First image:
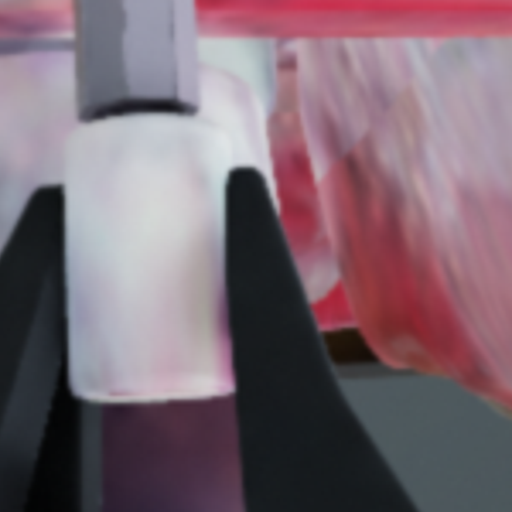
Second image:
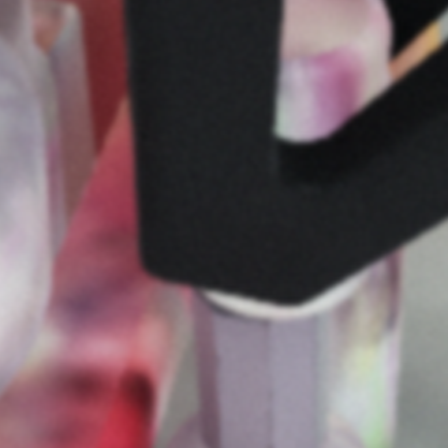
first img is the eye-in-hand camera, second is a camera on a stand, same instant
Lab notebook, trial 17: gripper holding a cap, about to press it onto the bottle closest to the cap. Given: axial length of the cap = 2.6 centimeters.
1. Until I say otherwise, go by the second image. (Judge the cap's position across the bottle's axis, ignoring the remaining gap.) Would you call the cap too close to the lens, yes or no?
Yes

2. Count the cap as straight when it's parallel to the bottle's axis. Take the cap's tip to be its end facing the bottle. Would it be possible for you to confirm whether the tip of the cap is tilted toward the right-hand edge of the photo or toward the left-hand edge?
It is tilted toward the left-hand edge.

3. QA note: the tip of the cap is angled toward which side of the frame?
Left

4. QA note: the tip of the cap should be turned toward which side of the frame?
Right

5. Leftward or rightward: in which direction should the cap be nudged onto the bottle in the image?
Leftward

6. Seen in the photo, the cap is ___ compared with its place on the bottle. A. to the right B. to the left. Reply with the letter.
A
